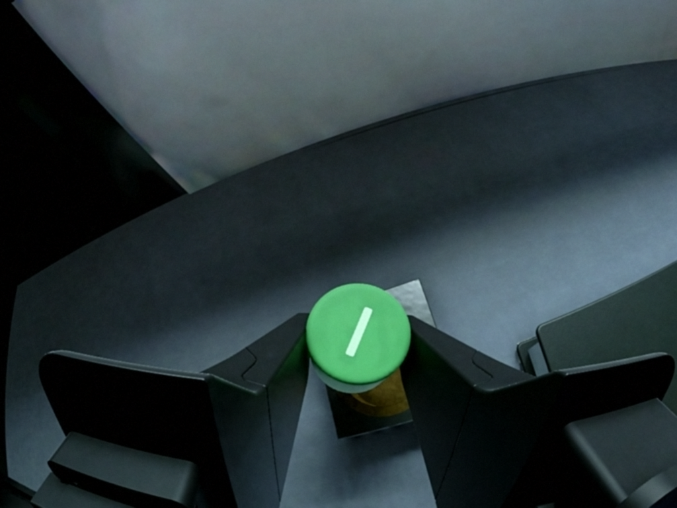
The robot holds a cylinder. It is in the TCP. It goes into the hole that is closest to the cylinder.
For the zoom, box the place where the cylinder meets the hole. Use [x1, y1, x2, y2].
[220, 240, 450, 470]
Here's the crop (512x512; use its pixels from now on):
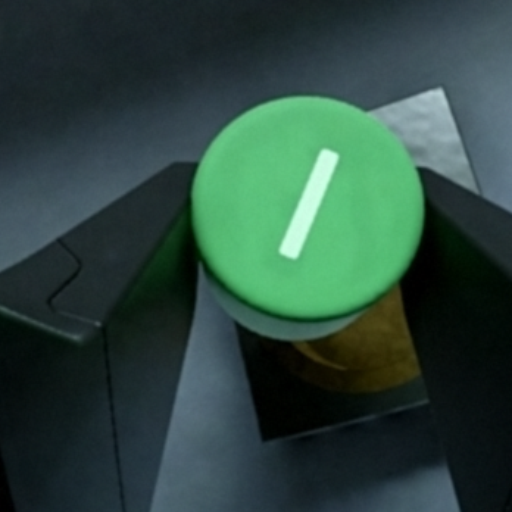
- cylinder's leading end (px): (294, 249)
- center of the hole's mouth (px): (357, 276)
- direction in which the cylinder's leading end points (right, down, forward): [-0.03, 0.46, 0.89]
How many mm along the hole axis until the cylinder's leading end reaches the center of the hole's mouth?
Unclear from nearly end-on: probably 14 to 28 mm. A side view would help.
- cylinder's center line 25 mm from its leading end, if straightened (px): (249, 213)
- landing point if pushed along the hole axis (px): (318, 268)
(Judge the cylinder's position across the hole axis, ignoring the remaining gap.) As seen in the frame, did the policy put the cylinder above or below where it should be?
Above
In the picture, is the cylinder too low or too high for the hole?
It's too high in the picture.
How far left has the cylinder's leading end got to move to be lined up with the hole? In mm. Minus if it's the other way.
-6.9
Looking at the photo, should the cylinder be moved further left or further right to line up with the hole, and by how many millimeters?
Further right, 6.9 mm
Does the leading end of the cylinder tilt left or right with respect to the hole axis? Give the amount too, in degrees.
left, 16 degrees
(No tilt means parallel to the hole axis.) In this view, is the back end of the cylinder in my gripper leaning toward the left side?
No
